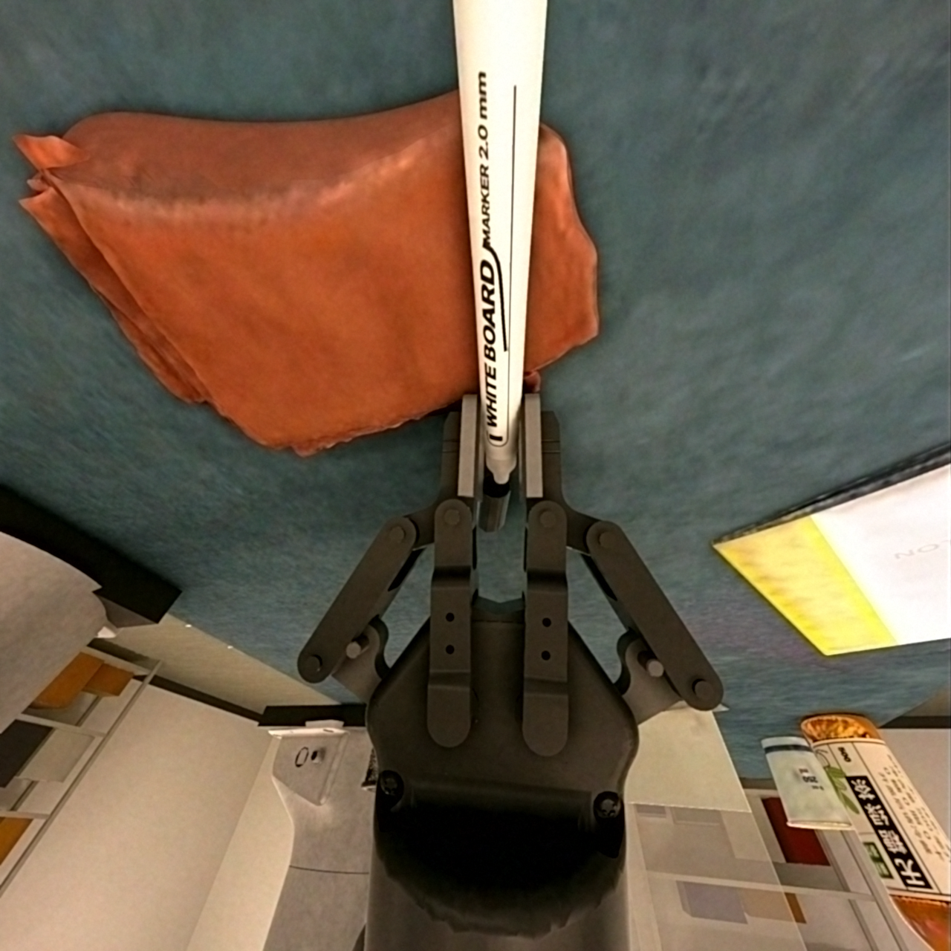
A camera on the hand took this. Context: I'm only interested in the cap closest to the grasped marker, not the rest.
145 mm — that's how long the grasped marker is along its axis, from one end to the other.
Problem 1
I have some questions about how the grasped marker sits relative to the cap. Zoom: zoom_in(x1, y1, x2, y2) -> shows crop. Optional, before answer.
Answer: zoom_in(460, 430, 570, 540)
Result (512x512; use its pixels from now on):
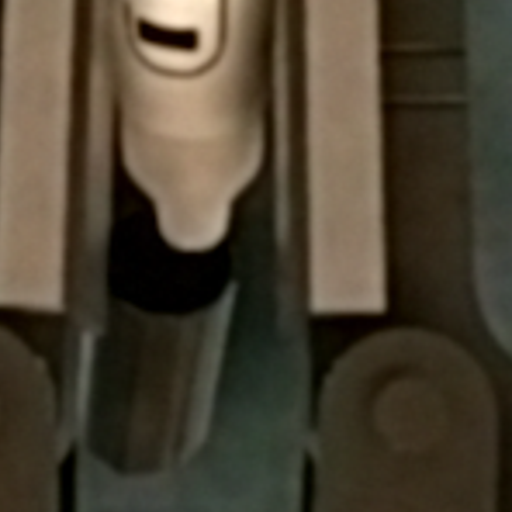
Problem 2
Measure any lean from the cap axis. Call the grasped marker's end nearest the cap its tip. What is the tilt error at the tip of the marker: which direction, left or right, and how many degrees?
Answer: Right, 6°
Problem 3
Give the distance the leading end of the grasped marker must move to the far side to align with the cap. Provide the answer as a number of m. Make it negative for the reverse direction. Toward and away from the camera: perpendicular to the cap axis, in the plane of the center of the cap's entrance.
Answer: 0.0024
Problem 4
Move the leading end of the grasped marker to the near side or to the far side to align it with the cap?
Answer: Far side
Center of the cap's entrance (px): [164, 260]
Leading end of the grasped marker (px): [192, 261]
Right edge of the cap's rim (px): [226, 270]
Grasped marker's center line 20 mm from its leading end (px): [192, 127]
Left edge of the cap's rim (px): [102, 250]
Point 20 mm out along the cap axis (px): [184, 128]
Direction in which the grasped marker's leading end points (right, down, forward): [0.06, 0.64, 0.77]
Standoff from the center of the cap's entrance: 0.0035 m
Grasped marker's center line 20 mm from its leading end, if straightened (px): [216, 125]
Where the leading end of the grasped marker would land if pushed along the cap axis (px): [189, 282]
